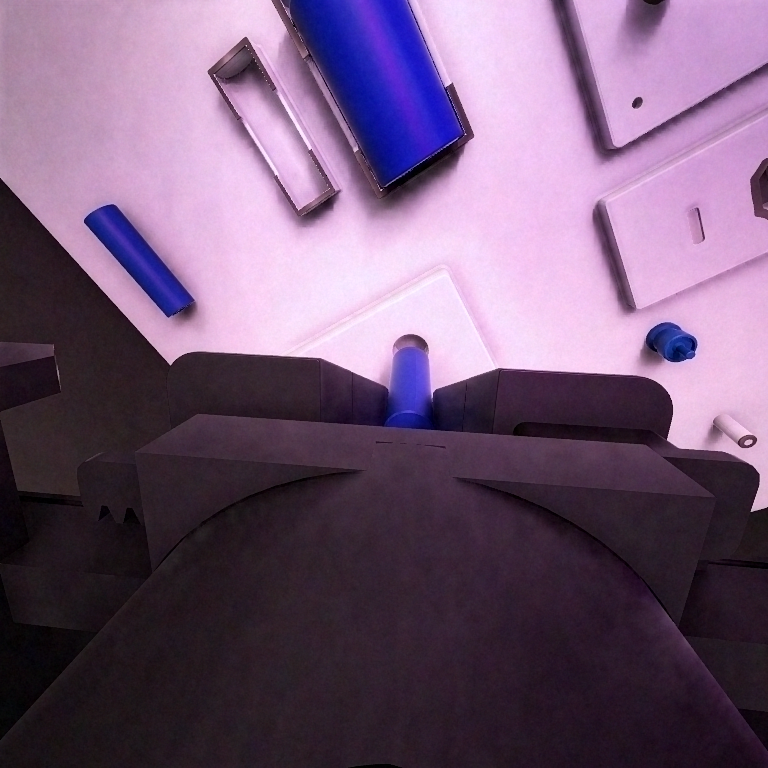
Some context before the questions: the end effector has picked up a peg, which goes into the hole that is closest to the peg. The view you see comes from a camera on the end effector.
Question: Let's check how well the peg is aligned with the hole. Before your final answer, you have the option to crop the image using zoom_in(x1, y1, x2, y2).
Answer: zoom_in(330, 300, 500, 470)
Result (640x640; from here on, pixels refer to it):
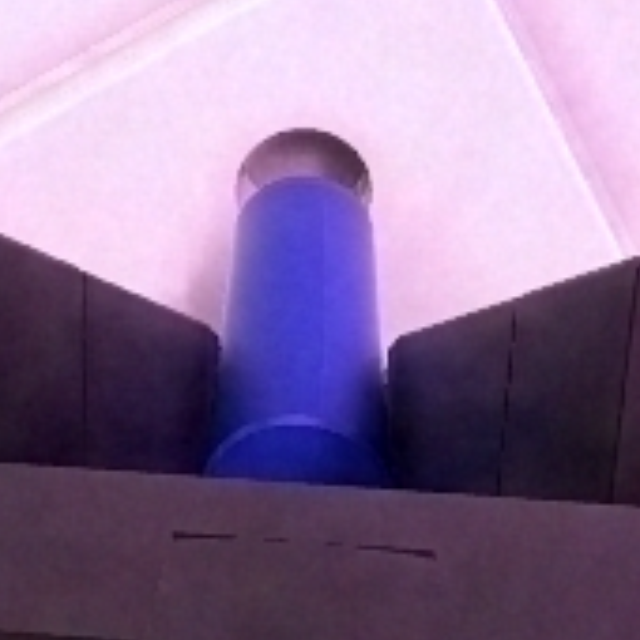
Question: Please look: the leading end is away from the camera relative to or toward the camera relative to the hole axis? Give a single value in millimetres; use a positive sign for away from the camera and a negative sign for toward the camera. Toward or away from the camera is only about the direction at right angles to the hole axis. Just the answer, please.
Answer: -1.9
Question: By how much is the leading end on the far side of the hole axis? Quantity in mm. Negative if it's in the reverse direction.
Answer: -1.9
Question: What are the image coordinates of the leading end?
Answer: (303, 238)
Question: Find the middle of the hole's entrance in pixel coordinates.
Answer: (303, 193)
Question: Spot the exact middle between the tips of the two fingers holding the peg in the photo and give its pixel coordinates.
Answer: (314, 382)
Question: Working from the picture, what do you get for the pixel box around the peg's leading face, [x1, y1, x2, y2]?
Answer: [233, 173, 373, 299]
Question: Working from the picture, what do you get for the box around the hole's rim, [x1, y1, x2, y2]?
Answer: [235, 129, 371, 253]
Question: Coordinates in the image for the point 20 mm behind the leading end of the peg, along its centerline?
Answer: (300, 325)
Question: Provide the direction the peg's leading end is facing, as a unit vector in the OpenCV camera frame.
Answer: [0.07, -0.49, 0.87]
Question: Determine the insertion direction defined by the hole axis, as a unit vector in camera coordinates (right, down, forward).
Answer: [0.07, -0.48, 0.87]
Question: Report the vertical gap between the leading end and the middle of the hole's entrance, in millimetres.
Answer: 16.9 mm
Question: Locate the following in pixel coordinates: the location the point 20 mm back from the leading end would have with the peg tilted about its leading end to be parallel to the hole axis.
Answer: (301, 323)
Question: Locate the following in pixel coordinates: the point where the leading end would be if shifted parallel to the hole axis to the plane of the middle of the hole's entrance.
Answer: (305, 178)
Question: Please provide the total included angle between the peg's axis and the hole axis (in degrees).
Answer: 0.7 deg
